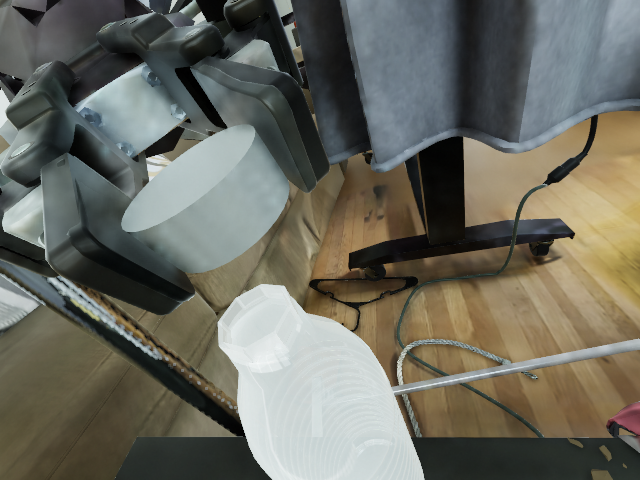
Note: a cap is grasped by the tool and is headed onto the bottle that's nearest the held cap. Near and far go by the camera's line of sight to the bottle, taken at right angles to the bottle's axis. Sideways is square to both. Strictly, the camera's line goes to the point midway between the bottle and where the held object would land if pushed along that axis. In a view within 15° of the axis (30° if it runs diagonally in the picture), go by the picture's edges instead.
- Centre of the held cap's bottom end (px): (230, 215)
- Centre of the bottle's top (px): (253, 314)
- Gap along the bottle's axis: 32.6 mm
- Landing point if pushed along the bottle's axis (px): (288, 308)
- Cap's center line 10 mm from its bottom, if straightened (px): (203, 173)
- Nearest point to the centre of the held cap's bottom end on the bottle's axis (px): (187, 227)
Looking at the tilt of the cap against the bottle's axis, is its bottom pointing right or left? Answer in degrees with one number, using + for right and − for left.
11
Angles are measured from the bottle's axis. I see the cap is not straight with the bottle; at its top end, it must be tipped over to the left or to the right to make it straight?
It must be tipped to the right.
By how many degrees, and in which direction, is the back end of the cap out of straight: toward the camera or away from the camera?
5°, toward the camera
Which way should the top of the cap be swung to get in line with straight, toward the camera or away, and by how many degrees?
Away from the camera, 5°
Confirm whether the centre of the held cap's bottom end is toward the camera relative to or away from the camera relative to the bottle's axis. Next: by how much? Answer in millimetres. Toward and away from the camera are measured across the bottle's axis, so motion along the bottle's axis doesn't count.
7.3 mm toward
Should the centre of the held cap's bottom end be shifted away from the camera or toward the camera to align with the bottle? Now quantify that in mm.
7.3 mm away
